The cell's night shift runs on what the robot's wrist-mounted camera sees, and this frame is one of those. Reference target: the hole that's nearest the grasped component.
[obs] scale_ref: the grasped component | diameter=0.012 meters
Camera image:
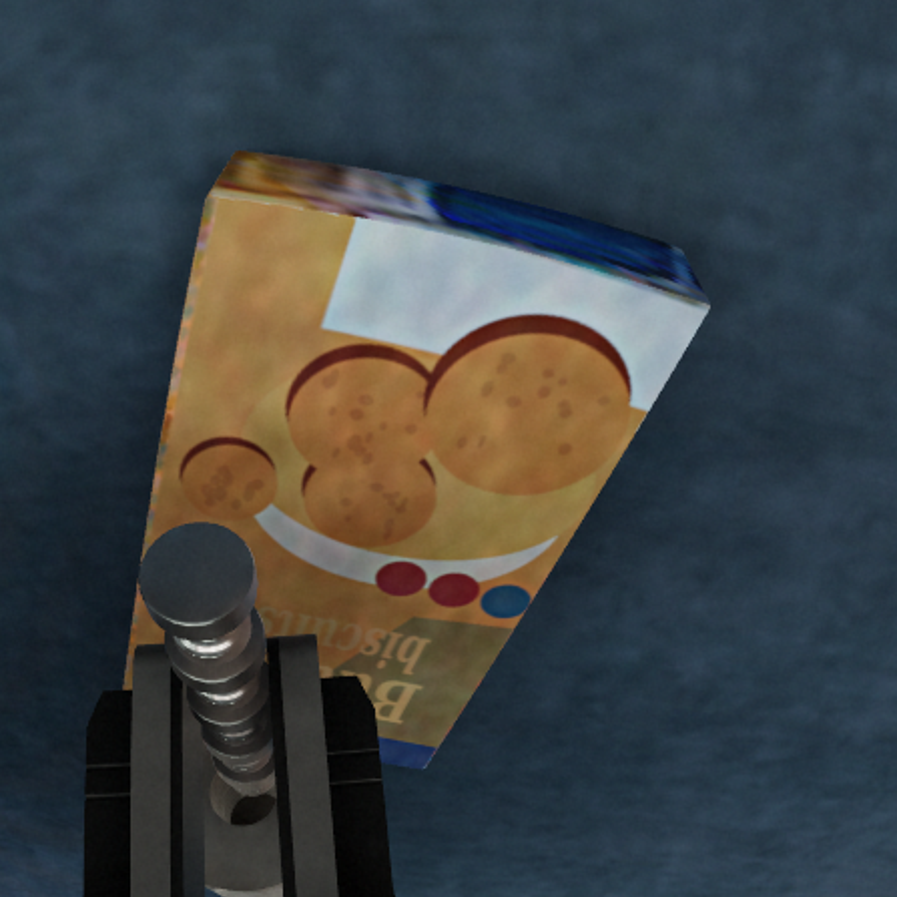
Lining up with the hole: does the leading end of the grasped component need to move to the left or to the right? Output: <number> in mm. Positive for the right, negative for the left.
-3.2

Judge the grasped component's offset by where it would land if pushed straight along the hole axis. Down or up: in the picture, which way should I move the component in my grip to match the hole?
down

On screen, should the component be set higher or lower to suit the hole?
lower

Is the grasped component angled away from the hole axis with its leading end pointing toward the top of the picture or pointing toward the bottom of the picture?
Down

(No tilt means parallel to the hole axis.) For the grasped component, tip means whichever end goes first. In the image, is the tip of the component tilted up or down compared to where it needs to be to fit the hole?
down
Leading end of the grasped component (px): x=253, y=773
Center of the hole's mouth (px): x=243, y=792
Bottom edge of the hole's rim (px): x=242, y=825
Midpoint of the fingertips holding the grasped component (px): x=232, y=711
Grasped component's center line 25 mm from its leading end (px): x=242, y=734

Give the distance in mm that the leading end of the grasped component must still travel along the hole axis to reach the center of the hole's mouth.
Hard to tell when looking along the axis: roughly 6 to 25 mm. A side view would settle it.
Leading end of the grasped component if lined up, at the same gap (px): x=235, y=778
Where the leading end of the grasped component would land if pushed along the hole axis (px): x=259, y=787
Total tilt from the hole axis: 3 deg
